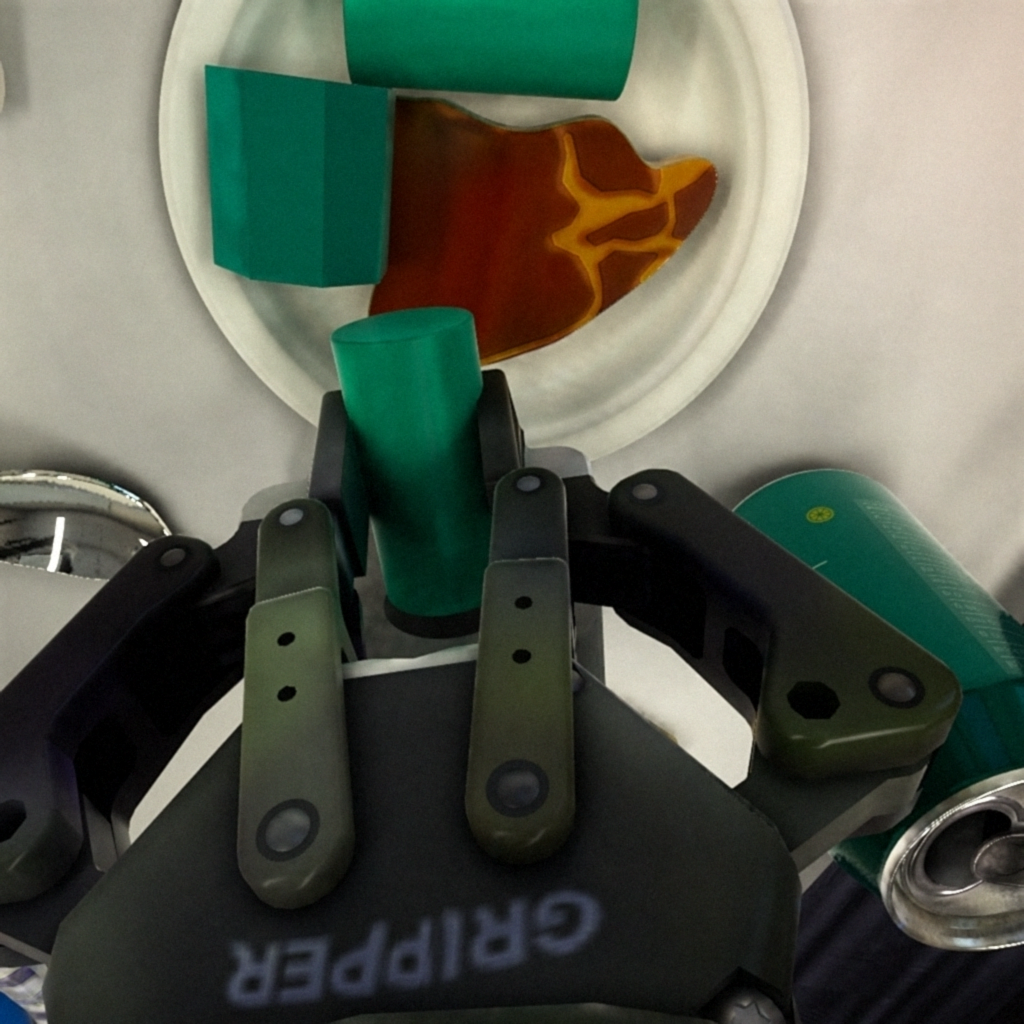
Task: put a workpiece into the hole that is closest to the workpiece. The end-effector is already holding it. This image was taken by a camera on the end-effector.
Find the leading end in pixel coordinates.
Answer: [448, 582]

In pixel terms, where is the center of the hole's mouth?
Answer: [452, 595]

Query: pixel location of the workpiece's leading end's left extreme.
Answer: [387, 593]

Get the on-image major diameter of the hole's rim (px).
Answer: 138

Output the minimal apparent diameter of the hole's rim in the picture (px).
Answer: 79

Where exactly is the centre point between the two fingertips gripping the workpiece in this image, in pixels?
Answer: [423, 419]

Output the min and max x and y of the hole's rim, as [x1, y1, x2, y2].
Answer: [383, 557, 520, 639]

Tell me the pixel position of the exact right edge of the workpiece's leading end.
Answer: [509, 571]

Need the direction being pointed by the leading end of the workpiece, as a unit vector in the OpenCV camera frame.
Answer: [0.12, 0.89, 0.43]

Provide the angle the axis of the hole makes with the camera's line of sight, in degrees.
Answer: 55

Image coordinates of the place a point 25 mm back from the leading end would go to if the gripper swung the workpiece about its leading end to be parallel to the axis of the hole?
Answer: [433, 485]

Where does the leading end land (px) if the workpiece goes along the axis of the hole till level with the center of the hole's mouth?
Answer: [450, 594]

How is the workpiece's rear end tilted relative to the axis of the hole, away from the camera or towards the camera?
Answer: away

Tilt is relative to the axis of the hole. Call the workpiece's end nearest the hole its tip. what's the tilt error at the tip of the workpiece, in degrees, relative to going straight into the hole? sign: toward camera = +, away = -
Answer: +4°

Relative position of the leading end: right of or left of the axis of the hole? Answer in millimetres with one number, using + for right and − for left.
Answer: -0.3

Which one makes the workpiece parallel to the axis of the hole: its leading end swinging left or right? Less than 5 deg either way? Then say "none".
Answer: none

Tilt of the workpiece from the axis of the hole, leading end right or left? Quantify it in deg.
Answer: 1 deg right
